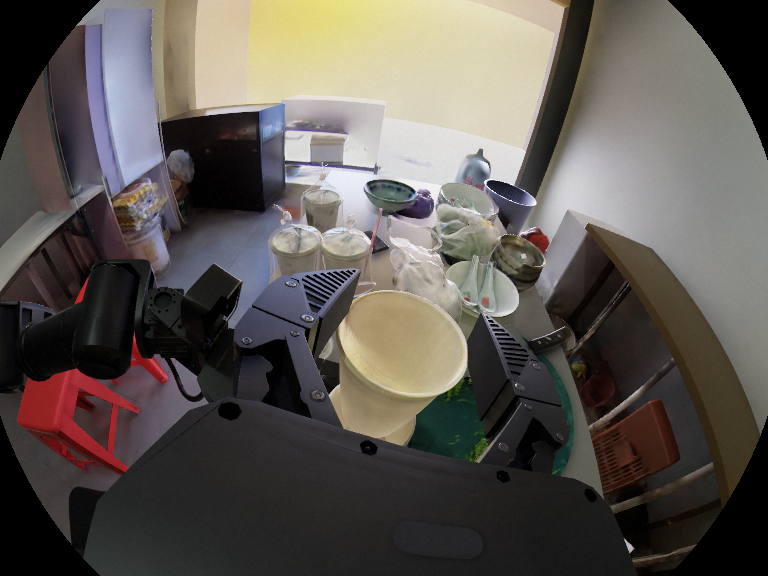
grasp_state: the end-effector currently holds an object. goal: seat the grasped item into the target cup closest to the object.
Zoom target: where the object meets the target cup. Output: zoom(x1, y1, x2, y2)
zoom(250, 290, 470, 510)
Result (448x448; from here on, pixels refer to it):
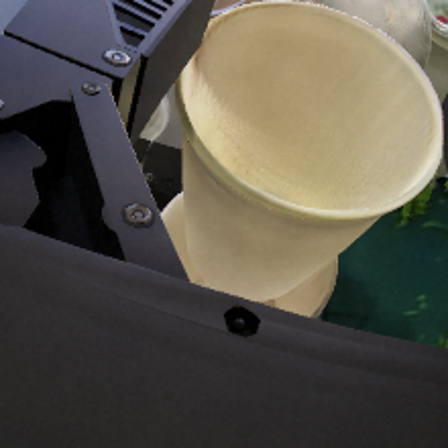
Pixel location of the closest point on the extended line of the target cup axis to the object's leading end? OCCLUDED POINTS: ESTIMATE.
[245, 252]
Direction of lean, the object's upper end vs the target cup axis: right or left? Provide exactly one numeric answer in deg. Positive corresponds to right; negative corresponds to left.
+4
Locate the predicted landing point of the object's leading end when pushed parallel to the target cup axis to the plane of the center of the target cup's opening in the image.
[248, 247]
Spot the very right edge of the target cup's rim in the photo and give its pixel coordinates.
[332, 276]
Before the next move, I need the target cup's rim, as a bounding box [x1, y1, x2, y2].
[153, 177, 332, 341]
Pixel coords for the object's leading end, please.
[249, 244]
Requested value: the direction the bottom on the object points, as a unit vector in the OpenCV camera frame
[-0.22, 0.76, 0.62]
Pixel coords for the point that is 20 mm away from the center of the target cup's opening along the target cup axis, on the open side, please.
[248, 237]
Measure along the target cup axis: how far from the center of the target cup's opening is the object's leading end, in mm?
3.9 mm
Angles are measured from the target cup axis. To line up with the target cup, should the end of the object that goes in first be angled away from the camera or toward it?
away
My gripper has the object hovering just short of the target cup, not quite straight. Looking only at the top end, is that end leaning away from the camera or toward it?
Away from the camera.
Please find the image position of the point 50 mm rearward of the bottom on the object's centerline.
[277, 183]
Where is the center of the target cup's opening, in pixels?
[244, 255]
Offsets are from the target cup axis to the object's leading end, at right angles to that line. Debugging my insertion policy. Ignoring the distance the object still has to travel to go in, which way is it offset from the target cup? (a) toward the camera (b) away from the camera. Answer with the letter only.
b
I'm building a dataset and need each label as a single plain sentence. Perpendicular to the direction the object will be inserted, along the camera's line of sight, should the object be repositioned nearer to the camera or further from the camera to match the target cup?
It should be repositioned nearer to the camera.
